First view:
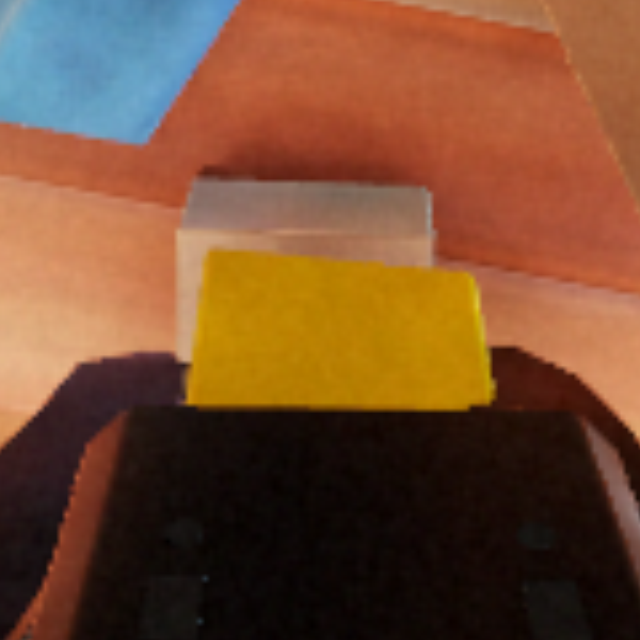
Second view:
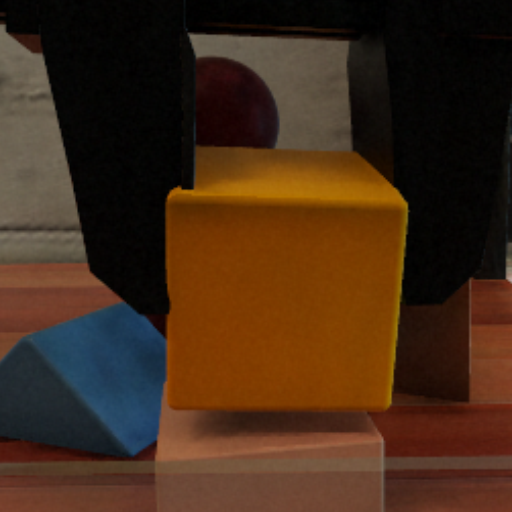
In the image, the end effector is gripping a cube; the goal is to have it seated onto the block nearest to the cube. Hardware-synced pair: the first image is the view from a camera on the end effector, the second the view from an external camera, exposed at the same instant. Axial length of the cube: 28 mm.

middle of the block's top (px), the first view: (302, 351)
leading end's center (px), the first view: (324, 363)
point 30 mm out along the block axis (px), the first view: (289, 523)
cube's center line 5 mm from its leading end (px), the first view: (324, 397)
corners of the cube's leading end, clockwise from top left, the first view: (205, 241), (475, 268), (435, 476), (181, 454)
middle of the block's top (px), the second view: (262, 406)
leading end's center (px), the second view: (278, 360)
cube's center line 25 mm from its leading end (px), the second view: (285, 192)
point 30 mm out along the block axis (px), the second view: (258, 194)
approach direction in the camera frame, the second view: [0.01, 1.00, 0.09]
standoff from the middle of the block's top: 6 mm
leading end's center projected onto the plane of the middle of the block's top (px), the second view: (278, 399)
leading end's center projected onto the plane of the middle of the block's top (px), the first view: (326, 336)
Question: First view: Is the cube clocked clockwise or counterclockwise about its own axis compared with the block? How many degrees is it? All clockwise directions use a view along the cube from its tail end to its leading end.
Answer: clockwise, 5°
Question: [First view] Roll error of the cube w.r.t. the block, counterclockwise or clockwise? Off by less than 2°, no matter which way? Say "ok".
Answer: clockwise
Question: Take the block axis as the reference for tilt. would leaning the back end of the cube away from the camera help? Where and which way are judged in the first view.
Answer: no
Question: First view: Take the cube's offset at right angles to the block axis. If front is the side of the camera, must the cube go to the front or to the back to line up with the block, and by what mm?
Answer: To the back, 2 mm.
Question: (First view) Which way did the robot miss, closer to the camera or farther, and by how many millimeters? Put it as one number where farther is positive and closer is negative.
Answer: -2 mm
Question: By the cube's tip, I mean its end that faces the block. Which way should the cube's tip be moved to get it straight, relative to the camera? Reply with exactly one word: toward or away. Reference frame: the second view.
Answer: toward
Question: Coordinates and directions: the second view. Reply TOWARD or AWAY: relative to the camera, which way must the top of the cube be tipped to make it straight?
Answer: AWAY
